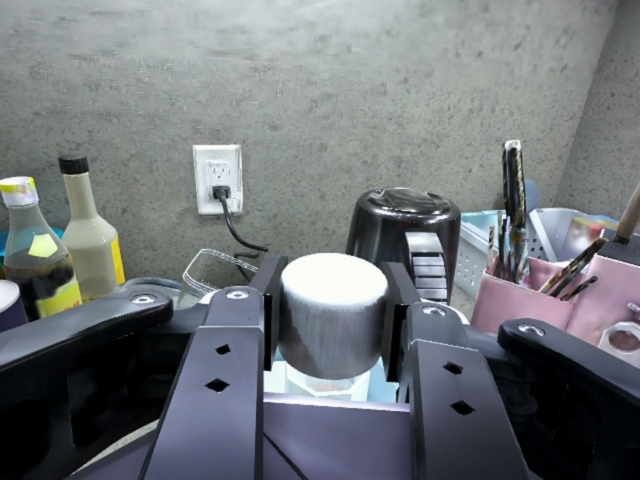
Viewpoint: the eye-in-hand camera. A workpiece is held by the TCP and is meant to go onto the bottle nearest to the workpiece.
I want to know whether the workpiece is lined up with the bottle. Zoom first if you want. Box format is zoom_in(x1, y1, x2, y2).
zoom_in(210, 200, 440, 430)
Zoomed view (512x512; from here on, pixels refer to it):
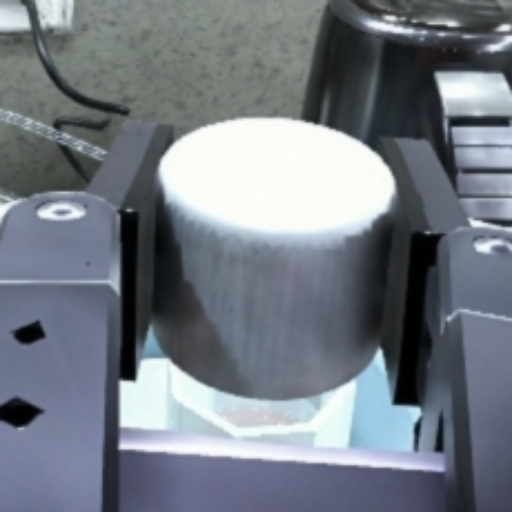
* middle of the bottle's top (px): (260, 363)
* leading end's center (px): (265, 317)
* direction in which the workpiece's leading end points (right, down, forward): [-0.06, 0.91, 0.42]
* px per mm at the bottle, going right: 7.2
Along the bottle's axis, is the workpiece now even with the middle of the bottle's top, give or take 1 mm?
no
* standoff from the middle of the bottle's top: 6.0 mm
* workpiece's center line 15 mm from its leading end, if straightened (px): (272, 226)
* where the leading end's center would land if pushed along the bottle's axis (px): (263, 351)
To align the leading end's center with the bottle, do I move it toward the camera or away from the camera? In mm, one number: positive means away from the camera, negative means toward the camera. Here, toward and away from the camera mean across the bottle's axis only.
-2.6
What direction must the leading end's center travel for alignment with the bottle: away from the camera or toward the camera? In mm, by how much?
toward, 2.6 mm
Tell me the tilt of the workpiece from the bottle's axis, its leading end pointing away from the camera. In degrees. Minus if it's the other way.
0
